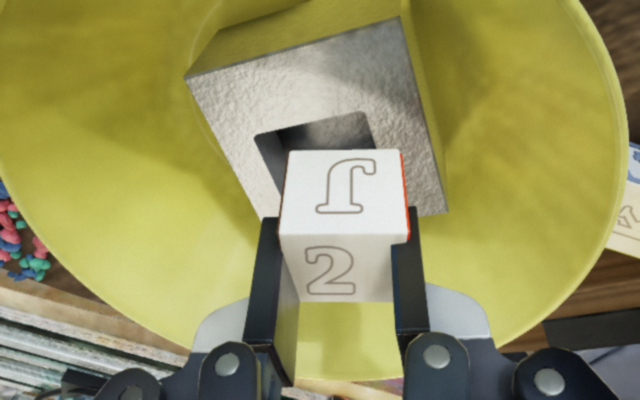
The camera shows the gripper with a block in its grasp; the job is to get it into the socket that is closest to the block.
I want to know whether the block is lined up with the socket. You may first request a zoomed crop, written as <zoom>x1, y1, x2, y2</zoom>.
<zoom>170, 70, 490, 390</zoom>
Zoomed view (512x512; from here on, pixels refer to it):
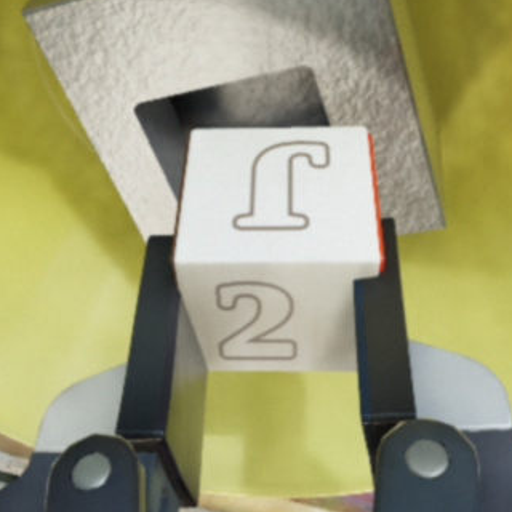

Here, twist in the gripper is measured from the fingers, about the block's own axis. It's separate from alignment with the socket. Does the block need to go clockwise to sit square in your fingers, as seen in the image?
No

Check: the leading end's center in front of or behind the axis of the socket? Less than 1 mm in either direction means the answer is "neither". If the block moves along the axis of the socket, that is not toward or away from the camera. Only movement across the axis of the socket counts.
In front

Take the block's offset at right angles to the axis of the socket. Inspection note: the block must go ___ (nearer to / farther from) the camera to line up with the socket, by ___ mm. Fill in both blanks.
Farther from, 6.5 mm

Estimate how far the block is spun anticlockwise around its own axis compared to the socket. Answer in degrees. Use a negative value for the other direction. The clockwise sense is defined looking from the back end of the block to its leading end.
-16

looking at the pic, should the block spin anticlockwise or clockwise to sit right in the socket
anticlockwise

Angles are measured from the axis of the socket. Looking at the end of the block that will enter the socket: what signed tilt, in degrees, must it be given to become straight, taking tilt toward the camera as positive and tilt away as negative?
-5°

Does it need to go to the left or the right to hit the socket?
left

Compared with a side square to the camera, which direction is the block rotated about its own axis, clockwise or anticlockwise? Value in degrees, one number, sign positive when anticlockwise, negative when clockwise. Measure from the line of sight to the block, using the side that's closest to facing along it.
+2

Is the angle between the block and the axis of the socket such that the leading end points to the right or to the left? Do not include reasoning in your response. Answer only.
Left
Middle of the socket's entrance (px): (246, 158)
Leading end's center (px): (279, 187)
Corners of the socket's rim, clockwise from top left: (129, 105), (310, 63), (358, 209), (194, 237)
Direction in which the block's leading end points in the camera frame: [0.05, -0.72, 0.69]
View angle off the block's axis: 45°

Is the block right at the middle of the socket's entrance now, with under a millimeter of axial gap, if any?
No
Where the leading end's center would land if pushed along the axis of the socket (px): (287, 139)
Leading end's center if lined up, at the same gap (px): (235, 206)
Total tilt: 8°
